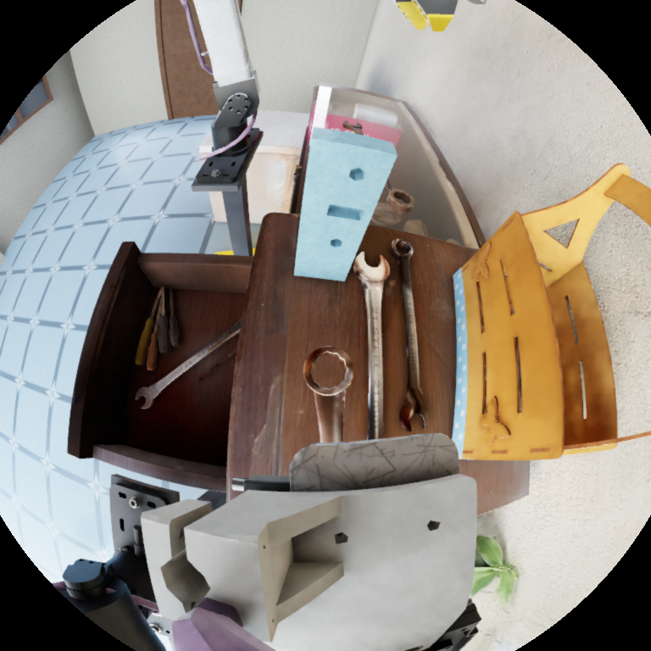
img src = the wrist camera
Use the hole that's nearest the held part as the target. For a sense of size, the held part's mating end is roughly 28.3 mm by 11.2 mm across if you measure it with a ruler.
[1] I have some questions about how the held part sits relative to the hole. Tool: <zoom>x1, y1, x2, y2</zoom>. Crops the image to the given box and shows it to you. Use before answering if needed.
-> <zoom>160, 170, 470, 480</zoom>
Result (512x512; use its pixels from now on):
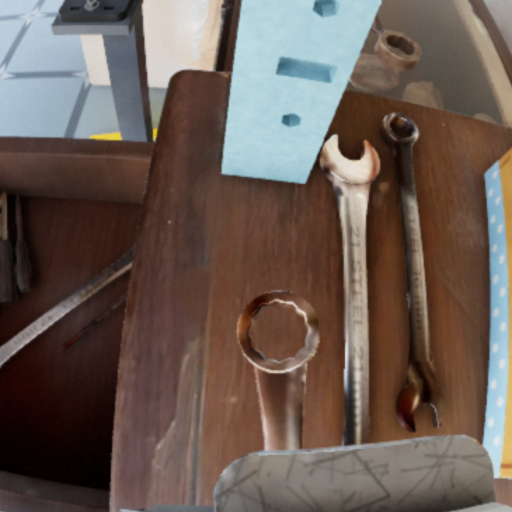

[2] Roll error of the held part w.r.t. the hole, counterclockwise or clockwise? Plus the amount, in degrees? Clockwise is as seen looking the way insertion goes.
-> Counterclockwise, 15°

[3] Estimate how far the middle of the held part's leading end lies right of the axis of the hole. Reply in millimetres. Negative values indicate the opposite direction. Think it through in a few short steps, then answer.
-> Leading end at (277, 292), hole at (306, 70)
Gap along the axis ≈ 118.7 mm
Pushed straight in, it lands at (285, 69)
Its miss has a component of 21.0 px left
Scale that way ≈ 1.96 px/mm
Offset = 21.0 / 1.96 = 10.7 mm
Answer: -10.7

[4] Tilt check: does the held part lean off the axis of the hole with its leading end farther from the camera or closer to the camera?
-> Closer

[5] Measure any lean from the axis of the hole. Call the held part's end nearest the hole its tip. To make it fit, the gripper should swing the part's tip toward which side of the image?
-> Right

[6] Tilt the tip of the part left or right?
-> Right

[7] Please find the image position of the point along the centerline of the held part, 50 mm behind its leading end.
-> (282, 428)

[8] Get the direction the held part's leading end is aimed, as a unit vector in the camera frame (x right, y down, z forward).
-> [-0.04, -0.97, 0.25]

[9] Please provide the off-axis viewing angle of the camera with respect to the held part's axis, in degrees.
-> 80°
